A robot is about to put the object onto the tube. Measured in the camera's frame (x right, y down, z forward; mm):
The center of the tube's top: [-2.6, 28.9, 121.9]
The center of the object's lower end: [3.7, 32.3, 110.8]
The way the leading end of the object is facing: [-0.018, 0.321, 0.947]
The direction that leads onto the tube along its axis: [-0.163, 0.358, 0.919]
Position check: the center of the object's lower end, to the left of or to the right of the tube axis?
Right
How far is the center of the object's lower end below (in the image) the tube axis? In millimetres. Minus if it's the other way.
7
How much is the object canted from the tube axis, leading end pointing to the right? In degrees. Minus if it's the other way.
8.3
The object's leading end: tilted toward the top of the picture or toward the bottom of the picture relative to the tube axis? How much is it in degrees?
Up, 2.6 degrees
